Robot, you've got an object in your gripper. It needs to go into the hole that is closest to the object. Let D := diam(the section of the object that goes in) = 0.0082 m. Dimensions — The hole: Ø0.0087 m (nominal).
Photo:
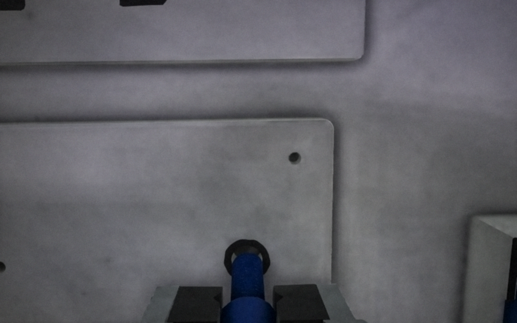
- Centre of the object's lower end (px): (247, 264)
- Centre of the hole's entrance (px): (246, 260)
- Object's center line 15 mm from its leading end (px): (247, 302)
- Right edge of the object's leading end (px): (262, 264)
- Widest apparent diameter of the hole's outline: 31 px
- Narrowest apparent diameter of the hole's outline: 29 px
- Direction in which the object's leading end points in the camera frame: [-0.04, -0.36, 0.93]
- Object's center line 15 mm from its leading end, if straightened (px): (247, 292)
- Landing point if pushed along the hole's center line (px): (247, 258)
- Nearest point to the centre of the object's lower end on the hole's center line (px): (246, 265)
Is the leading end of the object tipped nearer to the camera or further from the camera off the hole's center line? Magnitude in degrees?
Nearer, 11°
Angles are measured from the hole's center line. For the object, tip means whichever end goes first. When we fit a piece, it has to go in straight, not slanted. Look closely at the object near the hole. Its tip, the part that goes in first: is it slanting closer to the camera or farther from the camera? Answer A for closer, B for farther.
A
